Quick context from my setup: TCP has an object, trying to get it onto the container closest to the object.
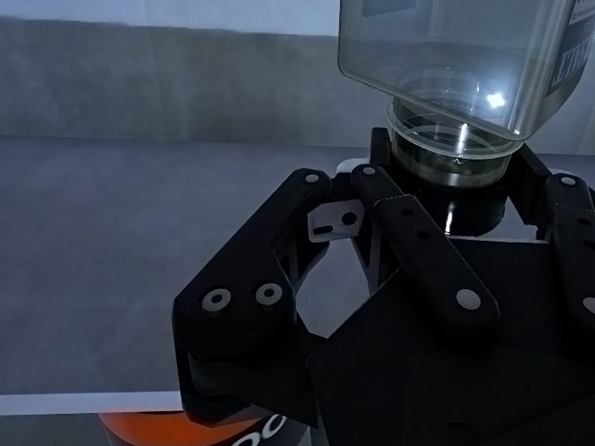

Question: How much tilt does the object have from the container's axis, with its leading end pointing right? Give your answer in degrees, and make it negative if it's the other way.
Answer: -1

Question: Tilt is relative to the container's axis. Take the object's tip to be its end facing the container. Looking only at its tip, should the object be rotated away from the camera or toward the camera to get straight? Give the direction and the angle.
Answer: Toward the camera, 5°

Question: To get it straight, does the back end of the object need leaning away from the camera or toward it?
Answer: Away from the camera
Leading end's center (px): (446, 158)
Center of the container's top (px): (447, 151)
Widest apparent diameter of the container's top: 117 px
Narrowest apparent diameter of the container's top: 61 px
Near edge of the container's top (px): (440, 186)
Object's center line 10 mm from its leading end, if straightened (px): (443, 177)
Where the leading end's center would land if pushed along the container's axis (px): (447, 151)
